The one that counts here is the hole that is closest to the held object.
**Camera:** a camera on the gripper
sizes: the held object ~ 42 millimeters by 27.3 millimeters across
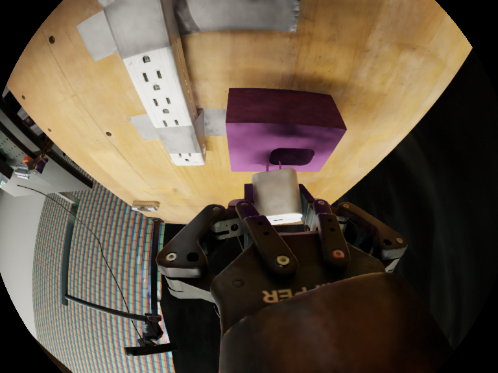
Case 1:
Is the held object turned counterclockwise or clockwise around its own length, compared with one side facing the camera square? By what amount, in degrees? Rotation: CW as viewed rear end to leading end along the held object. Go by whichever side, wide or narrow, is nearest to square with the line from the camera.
counterclockwise, 8°
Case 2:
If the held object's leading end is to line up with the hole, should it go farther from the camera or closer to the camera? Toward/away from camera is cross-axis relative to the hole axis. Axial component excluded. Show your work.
Leading end at (273, 163), hole at (291, 157)
Gap along the axis ≈ 8.2 mm
Pushed straight in, it lands at (272, 156)
Its miss has a component of 3.5 px closer to the camera
Scale that way ≈ 0.55 px/mm
Offset = 3.5 / 0.55 = 6.4 mm
Answer: farther
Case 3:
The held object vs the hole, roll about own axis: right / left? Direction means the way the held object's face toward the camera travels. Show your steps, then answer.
Across its leading end, its midline runs from (266, 164) to (280, 161)
Matched to the hole, that would run from (266, 163) to (280, 163)
So it's rolled about 19° left
Answer: left
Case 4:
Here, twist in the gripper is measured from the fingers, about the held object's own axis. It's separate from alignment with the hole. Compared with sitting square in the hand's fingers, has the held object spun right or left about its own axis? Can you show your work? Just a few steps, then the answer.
Across its leading end, its midline runs from (266, 164) to (280, 161)
Square in the fingers, that would run from (266, 162) to (280, 163)
So it's rolled about 20° left
Answer: left
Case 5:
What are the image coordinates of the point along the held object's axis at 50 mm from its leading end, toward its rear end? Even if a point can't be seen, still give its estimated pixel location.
(277, 211)
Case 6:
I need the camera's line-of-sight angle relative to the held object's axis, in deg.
56°
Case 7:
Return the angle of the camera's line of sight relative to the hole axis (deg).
57°
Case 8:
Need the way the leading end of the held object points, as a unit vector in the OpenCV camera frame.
[-0.01, -0.89, 0.45]
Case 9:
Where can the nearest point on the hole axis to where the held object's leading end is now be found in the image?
(292, 164)
